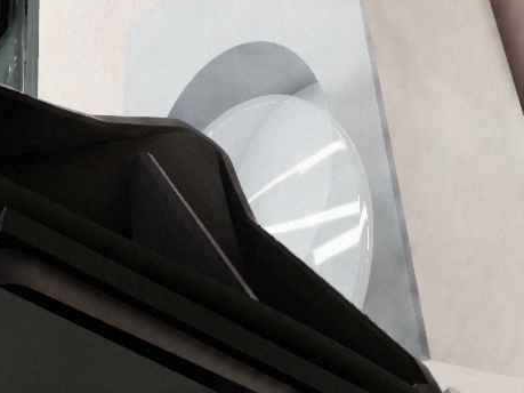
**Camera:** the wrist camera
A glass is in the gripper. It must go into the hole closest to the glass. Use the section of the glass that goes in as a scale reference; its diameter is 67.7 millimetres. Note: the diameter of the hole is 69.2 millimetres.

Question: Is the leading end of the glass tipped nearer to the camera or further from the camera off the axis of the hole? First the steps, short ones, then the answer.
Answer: If it were straight, the glass would be seen about 51° from end-on
It's seen about 52° from end-on
Its back end leans 52 - 51 = 1° further from the camera, so its leading end points nearer to the camera
=> nearer
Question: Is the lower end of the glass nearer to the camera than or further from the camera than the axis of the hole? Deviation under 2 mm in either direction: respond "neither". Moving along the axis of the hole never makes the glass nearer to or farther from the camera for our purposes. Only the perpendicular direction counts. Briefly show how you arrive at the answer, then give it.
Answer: Leading end at [237, 256], hole at [222, 176]
Gap along the axis ≈ 11.6 mm
Pushed straight in, it lands at [281, 267]
Its miss has a component of 77.7 px nearer to the camera
Scale that way ≈ 2.93 px/mm
Offset = 77.7 / 2.93 = 26.5 mm
=> nearer
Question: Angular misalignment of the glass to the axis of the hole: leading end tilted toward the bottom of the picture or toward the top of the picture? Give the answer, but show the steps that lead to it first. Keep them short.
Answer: Leading end at [237, 256]
10 mm back along its center line: [198, 242]
If it were straight, that would be at [197, 246]
The difference has a component of 4.1 px toward the top of the picture
At about 5.24 px/mm, that's 4.1 / 5.24 = 0.8 mm
Its back end leans asin(0.8 / 10) = 5° that way, so its leading end points toward the bottom of the picture
=> down
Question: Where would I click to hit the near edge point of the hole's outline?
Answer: [327, 198]
